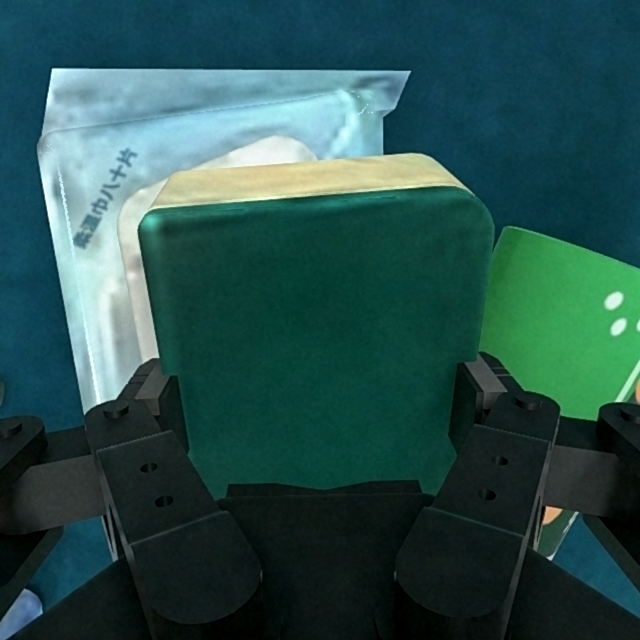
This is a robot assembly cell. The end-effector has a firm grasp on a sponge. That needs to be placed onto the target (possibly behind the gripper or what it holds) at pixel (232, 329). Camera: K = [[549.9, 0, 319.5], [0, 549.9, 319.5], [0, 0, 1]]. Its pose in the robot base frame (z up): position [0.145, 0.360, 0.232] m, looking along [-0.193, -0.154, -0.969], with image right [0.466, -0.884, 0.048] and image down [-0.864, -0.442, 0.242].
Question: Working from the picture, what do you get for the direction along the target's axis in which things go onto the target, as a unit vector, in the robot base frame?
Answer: [0.00, 0.00, -1.00]
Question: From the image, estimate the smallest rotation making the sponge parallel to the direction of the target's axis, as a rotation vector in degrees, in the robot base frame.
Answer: [-8, 12, 0]
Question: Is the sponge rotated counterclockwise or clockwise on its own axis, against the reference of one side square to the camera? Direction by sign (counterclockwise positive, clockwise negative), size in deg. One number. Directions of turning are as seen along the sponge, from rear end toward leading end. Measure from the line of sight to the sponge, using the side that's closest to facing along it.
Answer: -5
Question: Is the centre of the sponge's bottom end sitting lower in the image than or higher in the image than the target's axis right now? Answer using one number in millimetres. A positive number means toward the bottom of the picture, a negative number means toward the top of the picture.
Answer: -2.4
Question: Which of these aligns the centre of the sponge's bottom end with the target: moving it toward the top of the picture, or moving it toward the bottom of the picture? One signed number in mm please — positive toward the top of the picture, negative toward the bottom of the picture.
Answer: -2.4
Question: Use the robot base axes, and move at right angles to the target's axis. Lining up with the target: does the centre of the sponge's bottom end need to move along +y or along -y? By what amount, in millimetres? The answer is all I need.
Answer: +y, 22.2 mm
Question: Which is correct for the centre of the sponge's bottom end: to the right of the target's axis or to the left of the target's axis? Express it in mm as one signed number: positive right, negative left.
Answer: +26.4
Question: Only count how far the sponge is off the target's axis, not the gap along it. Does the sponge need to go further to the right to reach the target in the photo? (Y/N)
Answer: N
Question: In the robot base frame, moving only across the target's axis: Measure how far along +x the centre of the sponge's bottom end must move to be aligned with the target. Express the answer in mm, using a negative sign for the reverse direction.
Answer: -14.5
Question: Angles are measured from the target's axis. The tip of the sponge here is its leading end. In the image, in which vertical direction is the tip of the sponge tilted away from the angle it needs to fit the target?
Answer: Up
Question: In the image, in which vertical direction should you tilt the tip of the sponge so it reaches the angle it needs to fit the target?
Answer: Down
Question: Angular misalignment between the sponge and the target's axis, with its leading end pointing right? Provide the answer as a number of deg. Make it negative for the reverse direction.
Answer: -1
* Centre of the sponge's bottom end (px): [312, 336]
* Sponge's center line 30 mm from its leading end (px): [319, 396]
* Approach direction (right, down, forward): [-0.05, -0.24, 0.97]
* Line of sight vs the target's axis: 16 deg
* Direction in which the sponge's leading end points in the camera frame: [-0.07, -0.48, 0.87]
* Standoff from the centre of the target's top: 18.5 mm
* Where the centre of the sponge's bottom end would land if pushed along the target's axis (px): [310, 321]
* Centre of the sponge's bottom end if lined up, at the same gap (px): [225, 345]
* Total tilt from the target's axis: 15 deg
